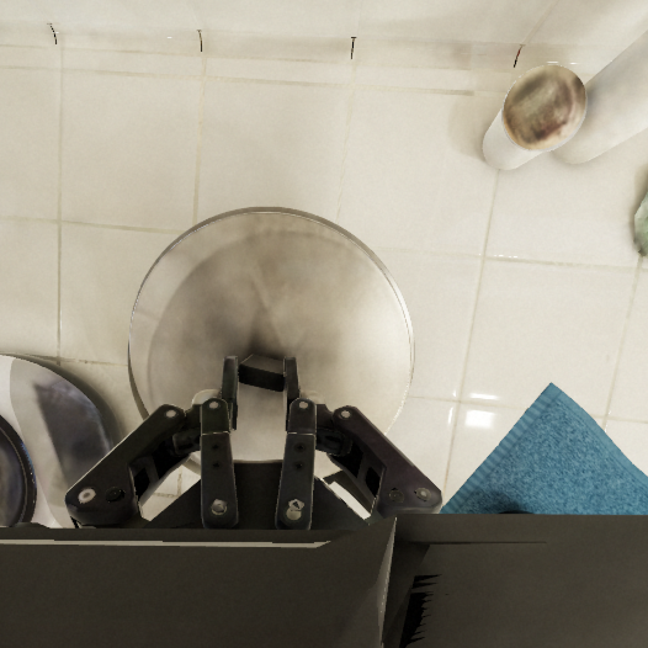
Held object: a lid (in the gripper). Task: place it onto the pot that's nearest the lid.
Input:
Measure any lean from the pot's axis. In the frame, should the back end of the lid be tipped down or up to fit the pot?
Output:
up

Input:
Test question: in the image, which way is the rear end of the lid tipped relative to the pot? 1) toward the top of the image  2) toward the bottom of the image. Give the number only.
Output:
2

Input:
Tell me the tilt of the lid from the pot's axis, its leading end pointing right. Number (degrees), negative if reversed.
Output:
0

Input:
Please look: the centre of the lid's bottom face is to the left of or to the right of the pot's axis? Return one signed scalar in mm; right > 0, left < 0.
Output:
14.1

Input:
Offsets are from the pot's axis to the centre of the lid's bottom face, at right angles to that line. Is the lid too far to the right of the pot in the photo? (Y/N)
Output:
Y

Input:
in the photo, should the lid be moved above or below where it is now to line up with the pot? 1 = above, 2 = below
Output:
2

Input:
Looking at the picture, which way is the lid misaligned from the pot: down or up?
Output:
Up

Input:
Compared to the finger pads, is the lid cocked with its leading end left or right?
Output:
Right

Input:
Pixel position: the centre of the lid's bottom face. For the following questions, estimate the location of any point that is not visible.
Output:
[269, 361]

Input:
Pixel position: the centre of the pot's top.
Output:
[251, 366]

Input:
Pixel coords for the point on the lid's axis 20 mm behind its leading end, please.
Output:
[265, 369]

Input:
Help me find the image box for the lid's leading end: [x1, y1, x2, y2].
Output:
[130, 207, 414, 483]

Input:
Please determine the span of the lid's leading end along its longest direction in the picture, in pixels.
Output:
288

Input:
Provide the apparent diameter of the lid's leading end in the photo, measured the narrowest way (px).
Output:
273

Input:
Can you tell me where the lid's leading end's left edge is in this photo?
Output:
[130, 360]

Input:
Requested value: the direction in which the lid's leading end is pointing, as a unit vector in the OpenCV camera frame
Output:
[0.07, -0.32, 0.95]

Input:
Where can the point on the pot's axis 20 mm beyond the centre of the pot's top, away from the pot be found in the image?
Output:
[246, 369]

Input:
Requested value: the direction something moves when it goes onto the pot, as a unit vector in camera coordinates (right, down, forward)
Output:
[0.08, -0.15, 0.99]

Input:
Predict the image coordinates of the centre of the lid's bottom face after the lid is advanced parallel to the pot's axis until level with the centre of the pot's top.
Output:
[272, 358]

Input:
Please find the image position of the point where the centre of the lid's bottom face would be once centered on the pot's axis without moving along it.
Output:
[246, 369]
